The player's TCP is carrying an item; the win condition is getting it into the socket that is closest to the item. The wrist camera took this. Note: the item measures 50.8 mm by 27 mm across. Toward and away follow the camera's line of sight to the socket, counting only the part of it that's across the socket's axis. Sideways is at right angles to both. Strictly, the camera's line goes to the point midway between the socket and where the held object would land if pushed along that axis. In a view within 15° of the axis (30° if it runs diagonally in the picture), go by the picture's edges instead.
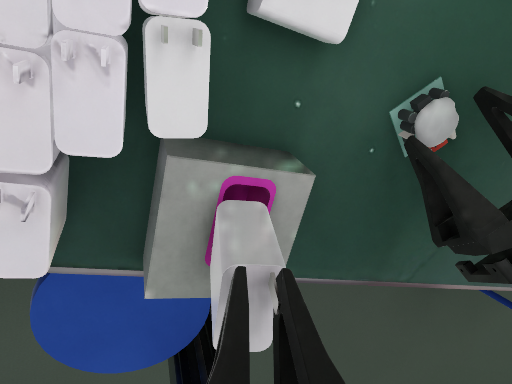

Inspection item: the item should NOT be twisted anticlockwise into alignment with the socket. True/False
True
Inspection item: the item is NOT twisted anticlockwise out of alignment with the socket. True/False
False
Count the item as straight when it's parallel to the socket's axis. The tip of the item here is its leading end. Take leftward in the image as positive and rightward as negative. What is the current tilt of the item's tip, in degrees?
-9°
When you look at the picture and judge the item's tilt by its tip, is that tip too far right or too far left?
The tip is too far right.
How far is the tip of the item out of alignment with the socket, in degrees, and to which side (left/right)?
9 degrees, right
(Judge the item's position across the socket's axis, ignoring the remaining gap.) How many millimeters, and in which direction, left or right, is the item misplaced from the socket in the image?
5 mm, left
